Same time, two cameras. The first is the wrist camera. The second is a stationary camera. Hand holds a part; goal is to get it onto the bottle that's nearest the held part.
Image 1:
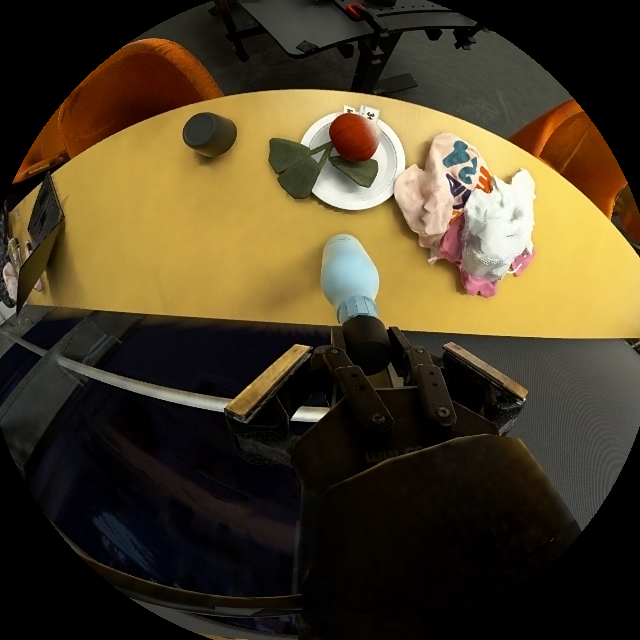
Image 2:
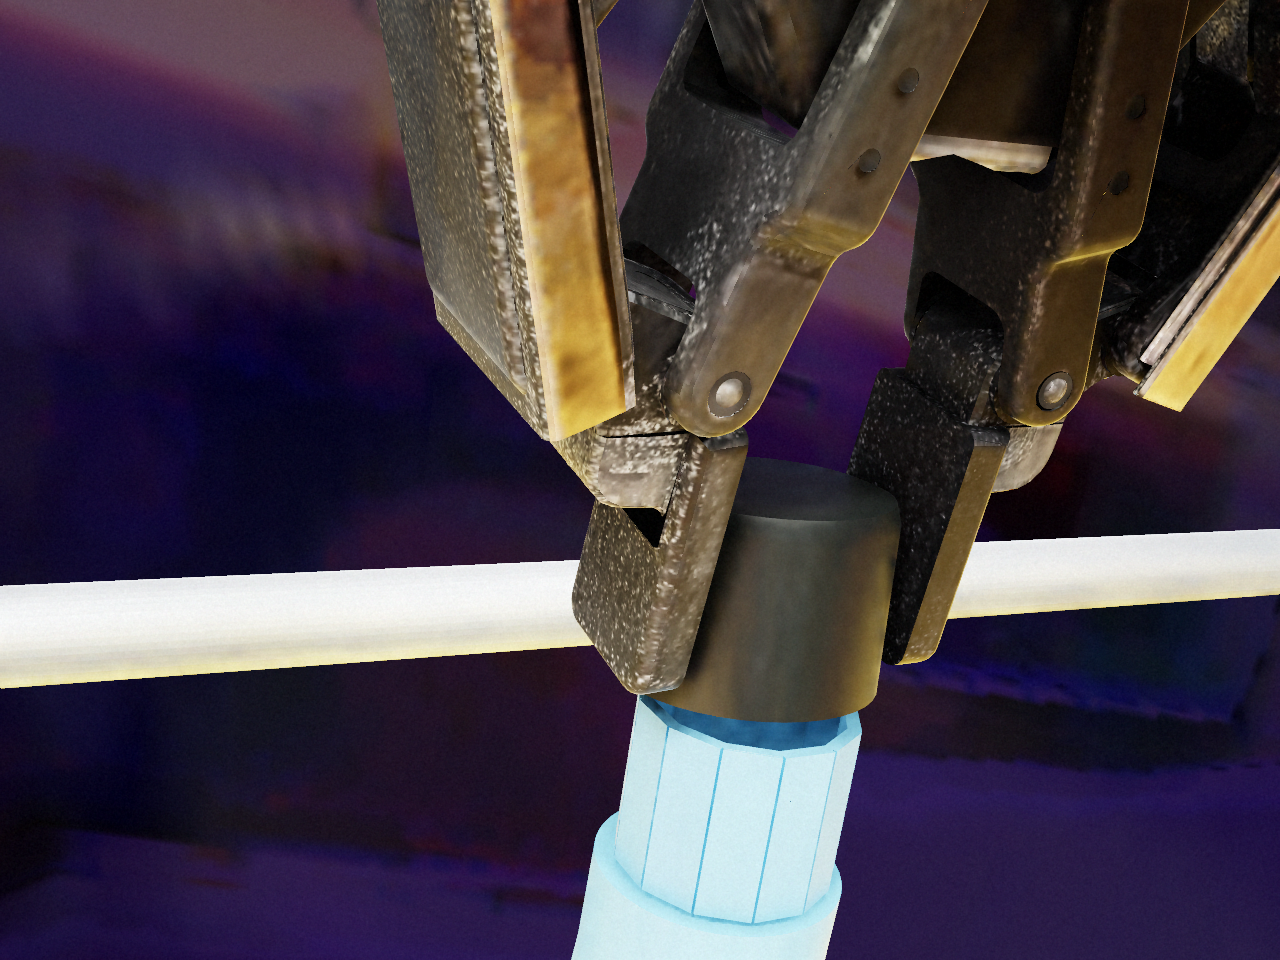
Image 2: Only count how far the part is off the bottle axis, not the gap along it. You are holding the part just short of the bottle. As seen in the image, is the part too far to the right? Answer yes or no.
No
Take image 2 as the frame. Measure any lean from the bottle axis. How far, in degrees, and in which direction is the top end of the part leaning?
4° to the left
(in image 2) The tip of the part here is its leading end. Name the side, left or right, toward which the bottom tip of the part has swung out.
right
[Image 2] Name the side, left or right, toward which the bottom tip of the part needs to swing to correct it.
left
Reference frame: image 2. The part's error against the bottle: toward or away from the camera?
Away
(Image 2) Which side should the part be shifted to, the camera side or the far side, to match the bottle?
The camera side, 0.9 mm.
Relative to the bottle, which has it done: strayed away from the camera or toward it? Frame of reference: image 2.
away
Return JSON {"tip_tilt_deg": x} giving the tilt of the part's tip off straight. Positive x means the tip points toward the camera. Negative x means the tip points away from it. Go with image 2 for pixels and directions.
{"tip_tilt_deg": 5}
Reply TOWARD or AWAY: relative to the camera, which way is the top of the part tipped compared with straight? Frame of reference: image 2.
AWAY
